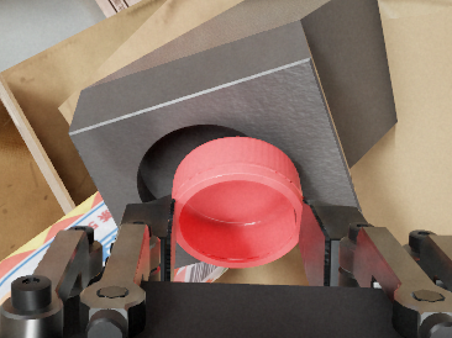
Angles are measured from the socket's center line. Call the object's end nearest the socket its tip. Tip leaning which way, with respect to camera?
Toward the camera.
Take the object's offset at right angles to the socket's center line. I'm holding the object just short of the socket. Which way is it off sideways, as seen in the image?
Right.
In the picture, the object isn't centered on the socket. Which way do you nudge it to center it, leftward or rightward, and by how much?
Leftward, 9.5 mm
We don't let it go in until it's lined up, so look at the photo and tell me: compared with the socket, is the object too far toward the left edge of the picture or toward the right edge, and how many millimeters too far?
Toward the right edge, 9.5 mm
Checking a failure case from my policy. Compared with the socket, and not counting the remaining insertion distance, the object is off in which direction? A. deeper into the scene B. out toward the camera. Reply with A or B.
B
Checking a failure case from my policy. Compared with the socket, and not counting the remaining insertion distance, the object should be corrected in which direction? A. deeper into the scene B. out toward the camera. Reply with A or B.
A
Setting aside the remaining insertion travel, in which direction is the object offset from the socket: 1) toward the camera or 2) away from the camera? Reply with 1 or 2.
1
